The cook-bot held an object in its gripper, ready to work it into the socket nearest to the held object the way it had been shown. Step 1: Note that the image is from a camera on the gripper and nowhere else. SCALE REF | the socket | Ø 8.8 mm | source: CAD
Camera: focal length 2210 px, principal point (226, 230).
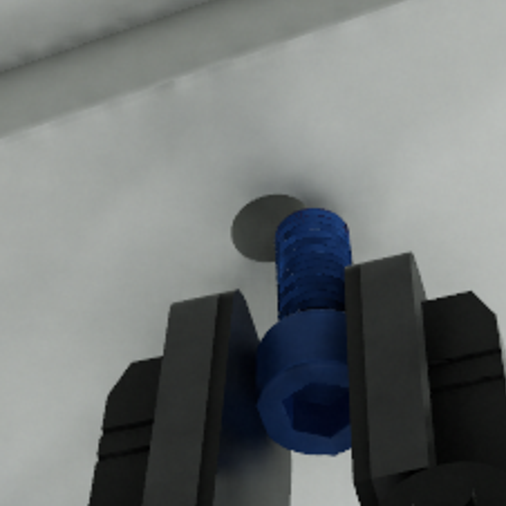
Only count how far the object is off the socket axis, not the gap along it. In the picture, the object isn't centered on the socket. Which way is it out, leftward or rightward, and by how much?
Rightward, 3.9 mm
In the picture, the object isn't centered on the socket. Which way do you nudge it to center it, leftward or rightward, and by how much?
Leftward, 3.9 mm
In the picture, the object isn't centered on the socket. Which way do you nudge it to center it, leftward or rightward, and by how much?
Leftward, 3.9 mm
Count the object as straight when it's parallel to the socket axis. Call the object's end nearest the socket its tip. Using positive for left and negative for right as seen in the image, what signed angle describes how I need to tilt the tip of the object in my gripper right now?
9°
